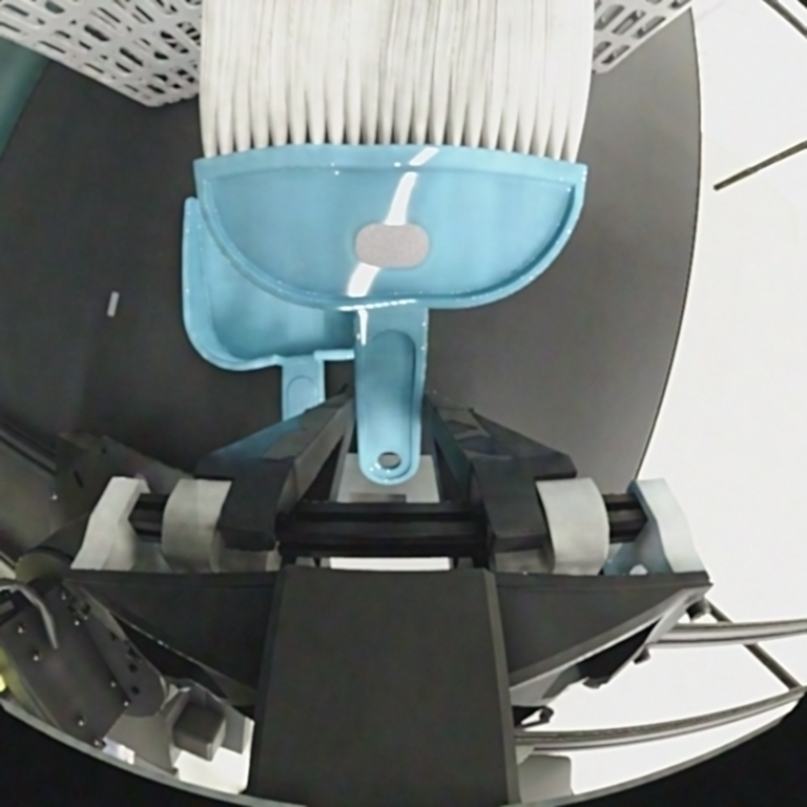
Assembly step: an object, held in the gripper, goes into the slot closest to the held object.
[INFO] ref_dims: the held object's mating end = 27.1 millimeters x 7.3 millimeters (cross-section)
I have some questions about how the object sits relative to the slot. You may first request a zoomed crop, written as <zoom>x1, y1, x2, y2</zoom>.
<zoom>230, 240, 570, 580</zoom>
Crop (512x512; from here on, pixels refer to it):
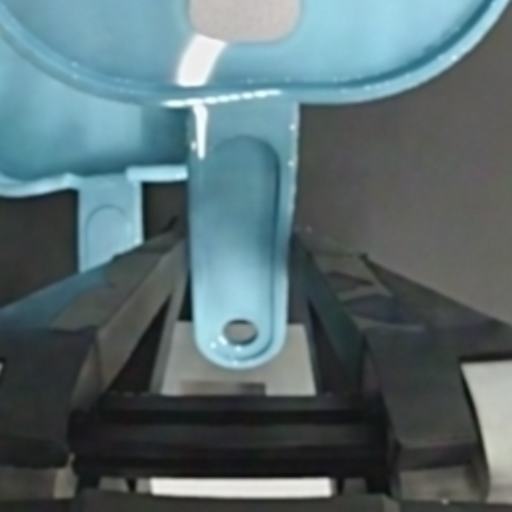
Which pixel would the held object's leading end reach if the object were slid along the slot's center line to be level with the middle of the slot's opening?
[237, 392]
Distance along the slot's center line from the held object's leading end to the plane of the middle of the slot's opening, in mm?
13.5 mm
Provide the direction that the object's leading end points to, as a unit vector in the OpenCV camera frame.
[-0.04, 0.82, 0.57]
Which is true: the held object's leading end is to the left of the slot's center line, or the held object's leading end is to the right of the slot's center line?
right
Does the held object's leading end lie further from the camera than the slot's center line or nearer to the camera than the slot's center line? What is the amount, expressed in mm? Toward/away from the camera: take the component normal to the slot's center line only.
nearer, 0.5 mm
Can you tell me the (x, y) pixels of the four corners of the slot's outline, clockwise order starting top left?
[177, 379], [266, 382], [266, 402], [174, 399]
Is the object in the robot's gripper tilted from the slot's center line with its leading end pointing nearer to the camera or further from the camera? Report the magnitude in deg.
further, 4 degrees
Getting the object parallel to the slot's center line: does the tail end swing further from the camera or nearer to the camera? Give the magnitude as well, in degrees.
further, 4 degrees
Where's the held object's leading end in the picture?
[238, 361]
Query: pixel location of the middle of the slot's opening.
[220, 391]
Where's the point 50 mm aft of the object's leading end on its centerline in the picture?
[242, 225]
